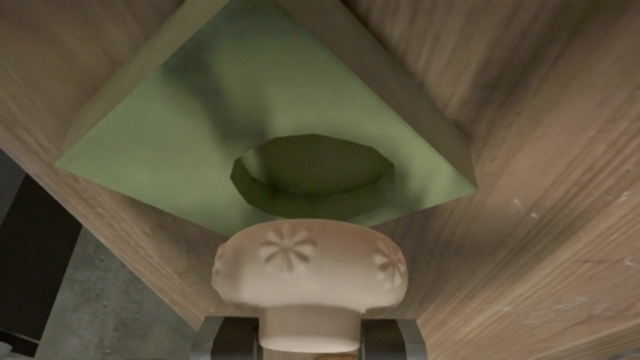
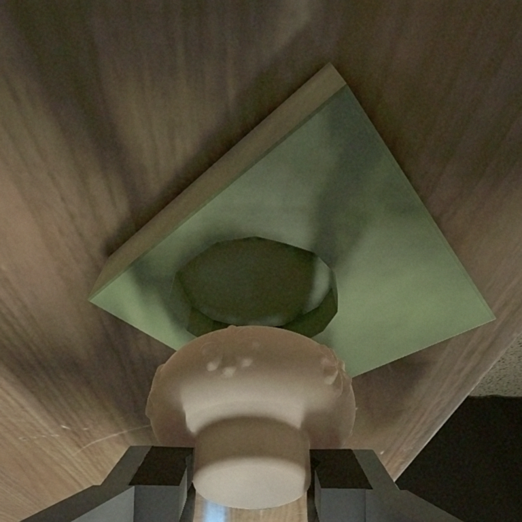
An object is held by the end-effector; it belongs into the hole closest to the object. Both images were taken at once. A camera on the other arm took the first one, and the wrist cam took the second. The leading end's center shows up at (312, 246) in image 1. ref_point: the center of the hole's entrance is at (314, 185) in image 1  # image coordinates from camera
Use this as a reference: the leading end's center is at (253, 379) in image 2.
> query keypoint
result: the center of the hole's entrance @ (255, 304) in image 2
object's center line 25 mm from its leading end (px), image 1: (309, 339)
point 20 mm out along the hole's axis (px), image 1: (312, 243)
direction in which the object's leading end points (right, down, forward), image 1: [0.03, -0.89, 0.46]
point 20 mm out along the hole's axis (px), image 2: (254, 358)
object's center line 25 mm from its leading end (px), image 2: (252, 478)
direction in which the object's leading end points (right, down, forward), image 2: [-0.01, -0.59, 0.81]
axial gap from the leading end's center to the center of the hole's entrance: 23.1 mm
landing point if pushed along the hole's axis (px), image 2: (254, 315)
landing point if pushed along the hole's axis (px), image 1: (315, 177)
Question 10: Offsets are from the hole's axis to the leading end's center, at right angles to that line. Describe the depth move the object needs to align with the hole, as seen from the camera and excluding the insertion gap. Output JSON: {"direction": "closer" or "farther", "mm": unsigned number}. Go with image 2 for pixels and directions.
{"direction": "closer", "mm": 5.2}
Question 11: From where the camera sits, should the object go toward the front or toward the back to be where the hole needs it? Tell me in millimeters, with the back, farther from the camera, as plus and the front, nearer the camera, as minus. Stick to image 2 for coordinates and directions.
-5.2 mm
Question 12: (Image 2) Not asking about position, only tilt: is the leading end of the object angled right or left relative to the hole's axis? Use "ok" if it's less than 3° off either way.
ok
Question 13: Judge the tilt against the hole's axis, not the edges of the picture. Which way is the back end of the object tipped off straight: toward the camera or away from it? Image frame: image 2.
The back end is tipped toward the camera.
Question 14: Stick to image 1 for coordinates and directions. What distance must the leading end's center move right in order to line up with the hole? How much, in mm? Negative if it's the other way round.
-0.2
